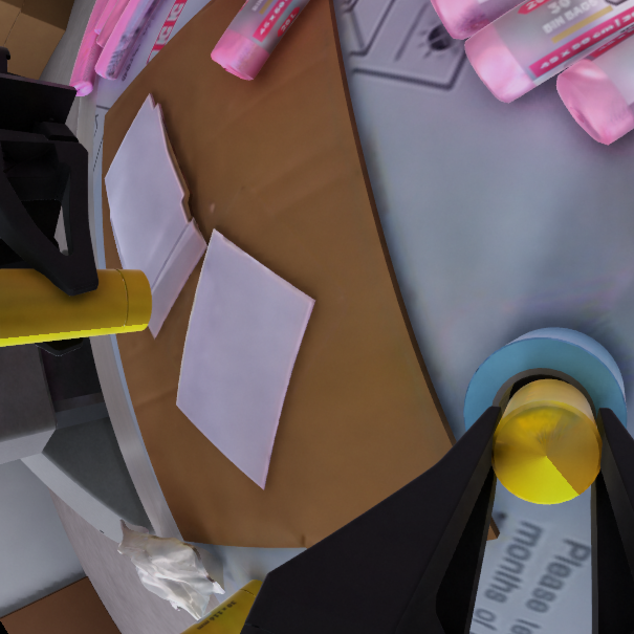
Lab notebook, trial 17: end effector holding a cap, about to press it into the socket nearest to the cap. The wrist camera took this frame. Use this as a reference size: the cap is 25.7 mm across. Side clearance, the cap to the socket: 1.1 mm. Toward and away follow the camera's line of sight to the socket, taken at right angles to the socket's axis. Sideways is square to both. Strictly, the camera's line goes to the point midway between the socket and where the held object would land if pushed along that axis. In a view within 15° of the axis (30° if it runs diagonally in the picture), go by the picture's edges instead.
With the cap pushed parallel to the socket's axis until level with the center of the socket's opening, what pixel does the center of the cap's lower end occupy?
x=549, y=419

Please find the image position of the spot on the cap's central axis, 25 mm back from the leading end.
x=546, y=450

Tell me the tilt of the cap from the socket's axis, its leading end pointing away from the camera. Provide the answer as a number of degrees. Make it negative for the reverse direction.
6

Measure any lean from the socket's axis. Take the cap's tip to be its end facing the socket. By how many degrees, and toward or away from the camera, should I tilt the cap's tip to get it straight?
6 degrees, toward the camera.

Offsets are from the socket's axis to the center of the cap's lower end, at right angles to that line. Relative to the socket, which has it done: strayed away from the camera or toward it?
toward

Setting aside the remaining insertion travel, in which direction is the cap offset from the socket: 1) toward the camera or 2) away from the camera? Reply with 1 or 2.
1

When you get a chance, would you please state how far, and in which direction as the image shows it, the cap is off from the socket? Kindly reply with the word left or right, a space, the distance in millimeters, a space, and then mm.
right 1.8 mm

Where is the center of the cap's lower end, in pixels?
x=548, y=422

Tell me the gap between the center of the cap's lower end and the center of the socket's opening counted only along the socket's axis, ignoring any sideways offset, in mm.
2.2 mm

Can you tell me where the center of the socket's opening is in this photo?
x=542, y=420

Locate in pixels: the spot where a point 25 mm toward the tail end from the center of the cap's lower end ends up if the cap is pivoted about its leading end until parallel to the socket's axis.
x=533, y=454

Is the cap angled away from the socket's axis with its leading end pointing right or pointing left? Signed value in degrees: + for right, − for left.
-5

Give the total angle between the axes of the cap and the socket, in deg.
8°
